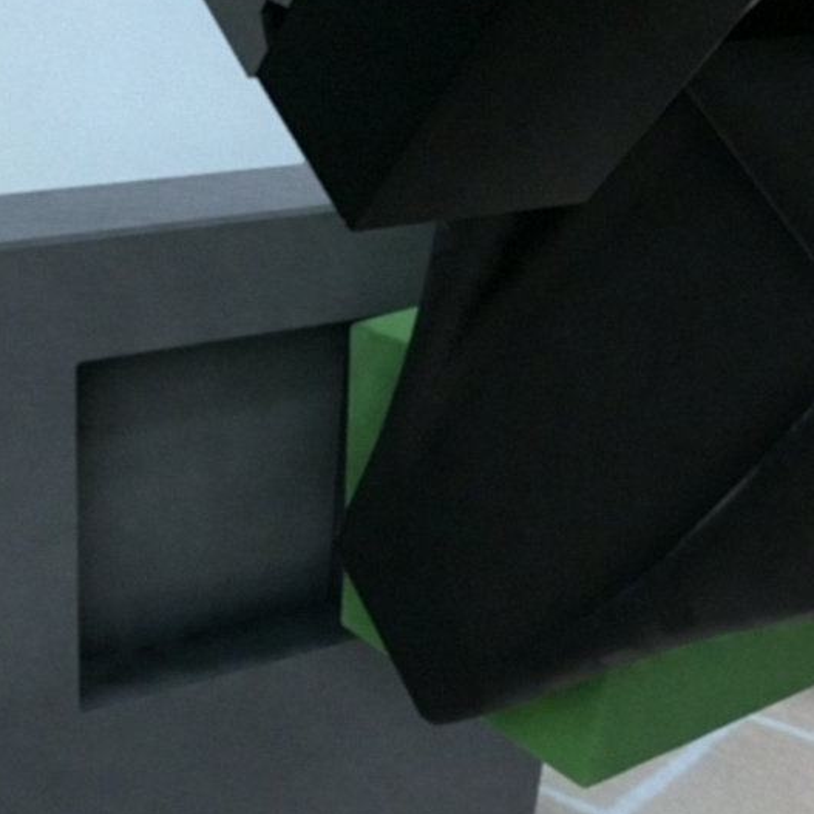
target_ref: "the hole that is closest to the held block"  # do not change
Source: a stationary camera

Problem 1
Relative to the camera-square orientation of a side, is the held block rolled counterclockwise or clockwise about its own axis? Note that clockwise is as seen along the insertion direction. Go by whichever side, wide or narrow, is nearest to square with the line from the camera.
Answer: Counterclockwise

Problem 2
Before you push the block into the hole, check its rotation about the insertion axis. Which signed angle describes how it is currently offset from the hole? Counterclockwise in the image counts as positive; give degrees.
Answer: +5°

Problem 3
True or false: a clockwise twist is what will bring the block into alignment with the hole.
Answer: True

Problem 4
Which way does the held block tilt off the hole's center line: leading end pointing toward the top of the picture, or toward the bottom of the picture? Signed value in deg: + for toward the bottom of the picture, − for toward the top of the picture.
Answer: -1

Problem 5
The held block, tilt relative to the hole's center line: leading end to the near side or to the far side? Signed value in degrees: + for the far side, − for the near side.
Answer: -2

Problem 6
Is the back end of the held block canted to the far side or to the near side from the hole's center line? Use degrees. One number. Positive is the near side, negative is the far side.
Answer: -2

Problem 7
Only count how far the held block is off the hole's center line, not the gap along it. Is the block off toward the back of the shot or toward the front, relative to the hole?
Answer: Toward the back

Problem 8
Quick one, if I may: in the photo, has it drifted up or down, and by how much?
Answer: Up, 17.4 mm

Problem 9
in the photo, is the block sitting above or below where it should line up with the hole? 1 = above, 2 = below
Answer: 1

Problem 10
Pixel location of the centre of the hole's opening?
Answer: (242, 514)

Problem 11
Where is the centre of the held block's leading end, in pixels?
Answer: (475, 440)

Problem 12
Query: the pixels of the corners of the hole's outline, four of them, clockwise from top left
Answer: (71, 362), (409, 309), (379, 634), (79, 714)

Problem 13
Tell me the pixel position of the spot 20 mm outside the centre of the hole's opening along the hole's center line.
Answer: (359, 583)

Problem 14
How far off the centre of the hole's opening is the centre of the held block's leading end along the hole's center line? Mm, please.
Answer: 8.2 mm

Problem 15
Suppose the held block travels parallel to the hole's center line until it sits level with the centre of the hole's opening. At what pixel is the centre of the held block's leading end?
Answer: (424, 420)
